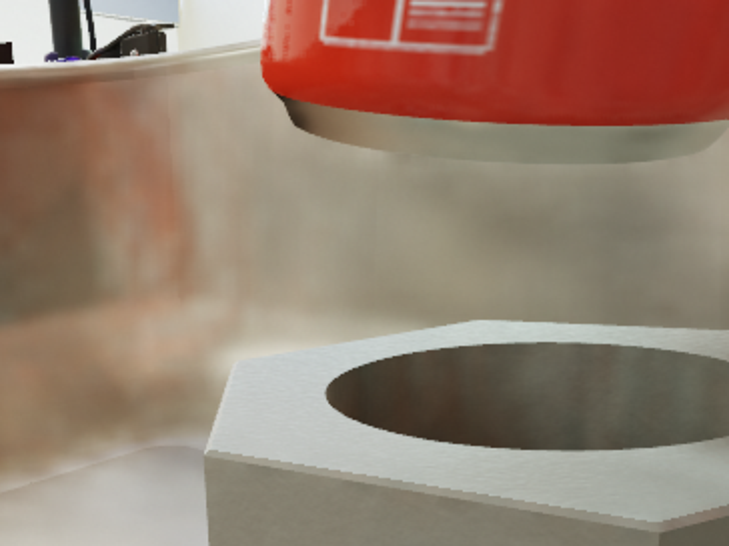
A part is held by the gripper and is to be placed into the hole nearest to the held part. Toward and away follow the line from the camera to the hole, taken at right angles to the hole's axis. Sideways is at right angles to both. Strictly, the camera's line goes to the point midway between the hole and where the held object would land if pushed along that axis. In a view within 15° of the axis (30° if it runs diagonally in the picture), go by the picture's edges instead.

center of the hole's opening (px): (538, 386)
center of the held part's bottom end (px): (487, 129)
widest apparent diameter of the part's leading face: 431 px
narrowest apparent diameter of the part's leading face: 63 px
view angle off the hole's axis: 75°
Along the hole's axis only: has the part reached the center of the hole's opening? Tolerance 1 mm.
no
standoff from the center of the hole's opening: 35.1 mm
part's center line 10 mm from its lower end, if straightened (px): (491, 40)
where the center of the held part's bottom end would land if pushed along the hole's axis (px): (477, 402)
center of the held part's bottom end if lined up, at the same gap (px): (554, 121)
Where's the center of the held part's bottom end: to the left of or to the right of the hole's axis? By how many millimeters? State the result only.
7.6 mm left
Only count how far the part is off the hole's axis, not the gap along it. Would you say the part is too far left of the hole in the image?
Yes
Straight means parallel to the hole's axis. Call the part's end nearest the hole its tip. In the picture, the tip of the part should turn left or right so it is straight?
right
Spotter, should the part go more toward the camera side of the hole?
No
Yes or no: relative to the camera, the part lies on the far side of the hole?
No
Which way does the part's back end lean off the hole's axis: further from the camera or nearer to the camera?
nearer
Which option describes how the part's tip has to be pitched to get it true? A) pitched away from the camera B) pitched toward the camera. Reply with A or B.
B
